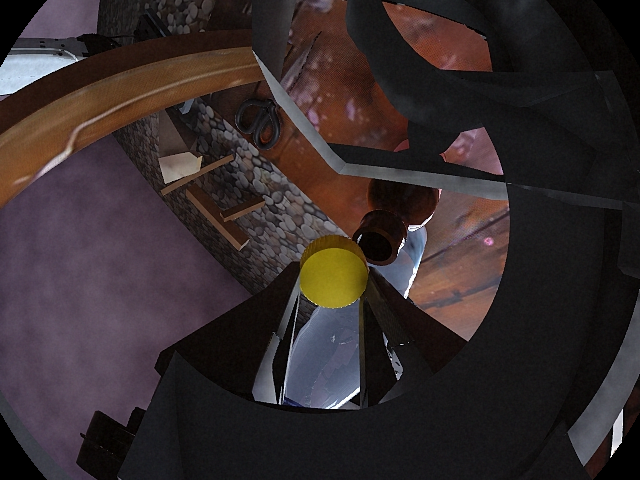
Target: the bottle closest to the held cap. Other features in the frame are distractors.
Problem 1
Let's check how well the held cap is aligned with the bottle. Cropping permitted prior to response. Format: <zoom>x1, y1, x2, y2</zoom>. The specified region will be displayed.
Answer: <zoom>300, 170, 470, 340</zoom>
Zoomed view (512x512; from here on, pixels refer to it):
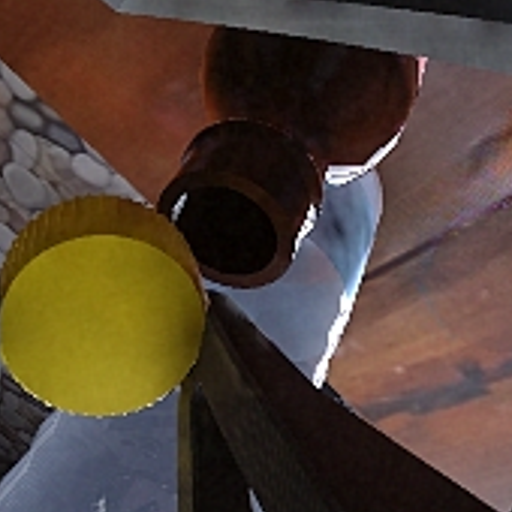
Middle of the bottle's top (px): (224, 232)
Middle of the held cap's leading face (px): (99, 288)
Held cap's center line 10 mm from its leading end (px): (101, 318)
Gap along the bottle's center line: 21 mm
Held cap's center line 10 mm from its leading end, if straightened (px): (67, 331)
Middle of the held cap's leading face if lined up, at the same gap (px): (175, 315)
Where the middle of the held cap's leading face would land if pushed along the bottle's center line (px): (154, 210)
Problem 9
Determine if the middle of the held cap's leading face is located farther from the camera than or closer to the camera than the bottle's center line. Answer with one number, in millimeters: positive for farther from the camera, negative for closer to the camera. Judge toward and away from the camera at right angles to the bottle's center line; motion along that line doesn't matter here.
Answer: 5
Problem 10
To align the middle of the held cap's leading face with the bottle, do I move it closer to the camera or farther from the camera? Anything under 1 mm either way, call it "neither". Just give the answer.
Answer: Closer
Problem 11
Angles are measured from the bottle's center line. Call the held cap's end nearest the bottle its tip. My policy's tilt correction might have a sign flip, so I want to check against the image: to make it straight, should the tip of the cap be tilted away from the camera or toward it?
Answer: The tip should be tilted toward the camera.
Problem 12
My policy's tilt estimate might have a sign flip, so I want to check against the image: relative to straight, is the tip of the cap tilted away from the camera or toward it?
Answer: The tip is tilted away from the camera.
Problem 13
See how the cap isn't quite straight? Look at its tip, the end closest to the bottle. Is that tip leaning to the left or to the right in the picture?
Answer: Left
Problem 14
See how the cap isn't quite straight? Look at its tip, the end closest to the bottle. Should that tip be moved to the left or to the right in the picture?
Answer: Right
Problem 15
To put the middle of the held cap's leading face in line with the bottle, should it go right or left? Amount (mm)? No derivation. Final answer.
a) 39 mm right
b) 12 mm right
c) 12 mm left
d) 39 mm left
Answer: b
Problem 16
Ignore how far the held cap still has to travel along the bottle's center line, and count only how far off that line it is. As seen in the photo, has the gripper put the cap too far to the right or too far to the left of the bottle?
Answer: It has put it too far to the left.
